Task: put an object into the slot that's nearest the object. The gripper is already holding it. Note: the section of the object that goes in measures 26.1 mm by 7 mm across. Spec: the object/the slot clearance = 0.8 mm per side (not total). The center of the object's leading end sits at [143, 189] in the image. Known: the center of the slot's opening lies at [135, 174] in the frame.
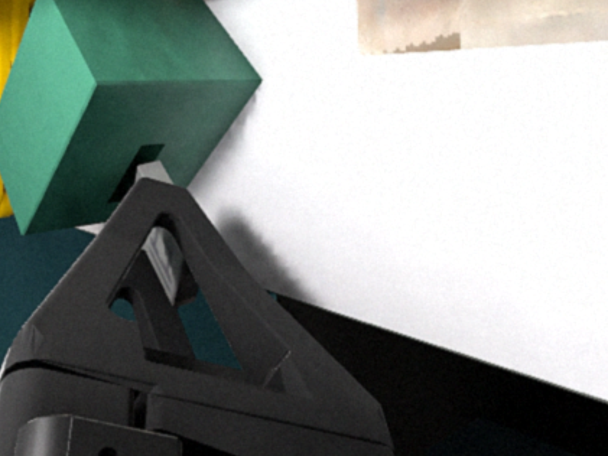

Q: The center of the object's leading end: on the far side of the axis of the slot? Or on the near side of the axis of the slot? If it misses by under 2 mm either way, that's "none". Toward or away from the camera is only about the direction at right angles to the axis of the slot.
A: Far side
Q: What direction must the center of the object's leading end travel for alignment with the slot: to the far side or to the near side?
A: Near side
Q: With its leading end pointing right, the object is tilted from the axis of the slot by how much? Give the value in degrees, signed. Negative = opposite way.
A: 0.3
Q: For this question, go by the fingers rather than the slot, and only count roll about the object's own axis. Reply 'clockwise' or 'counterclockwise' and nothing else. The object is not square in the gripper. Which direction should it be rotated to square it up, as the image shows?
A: clockwise
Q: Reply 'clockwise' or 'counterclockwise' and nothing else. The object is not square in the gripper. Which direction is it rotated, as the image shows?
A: counterclockwise
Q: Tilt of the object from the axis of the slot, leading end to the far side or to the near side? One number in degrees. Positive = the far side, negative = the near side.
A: 5.9
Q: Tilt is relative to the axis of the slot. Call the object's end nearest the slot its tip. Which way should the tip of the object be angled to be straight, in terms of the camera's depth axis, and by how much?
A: Toward the camera, 5.9°
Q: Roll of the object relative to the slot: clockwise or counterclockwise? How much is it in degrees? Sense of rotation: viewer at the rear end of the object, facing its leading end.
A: 16.2 degrees counterclockwise
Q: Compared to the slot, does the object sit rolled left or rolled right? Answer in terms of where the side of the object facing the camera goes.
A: Left
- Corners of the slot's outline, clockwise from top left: [141, 145], [165, 143], [130, 200], [106, 203]
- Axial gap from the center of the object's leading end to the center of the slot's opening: 4.4 mm
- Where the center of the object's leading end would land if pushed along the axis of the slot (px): [137, 178]
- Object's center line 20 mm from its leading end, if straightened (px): [172, 246]
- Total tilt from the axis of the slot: 5.9 degrees
